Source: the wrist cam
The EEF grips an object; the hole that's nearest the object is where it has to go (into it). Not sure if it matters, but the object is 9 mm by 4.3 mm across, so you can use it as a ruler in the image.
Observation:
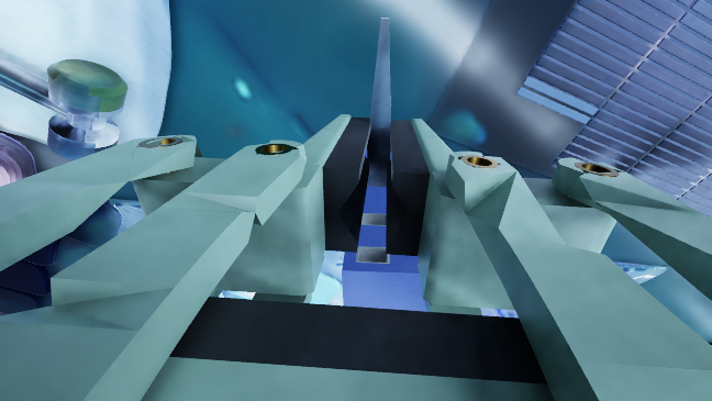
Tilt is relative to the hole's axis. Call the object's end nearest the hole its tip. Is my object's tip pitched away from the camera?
Yes.
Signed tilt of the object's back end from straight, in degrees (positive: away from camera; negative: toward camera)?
-5.0°
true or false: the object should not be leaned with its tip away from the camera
true
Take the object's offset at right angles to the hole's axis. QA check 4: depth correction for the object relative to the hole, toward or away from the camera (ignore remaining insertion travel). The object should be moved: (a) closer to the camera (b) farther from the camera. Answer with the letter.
b
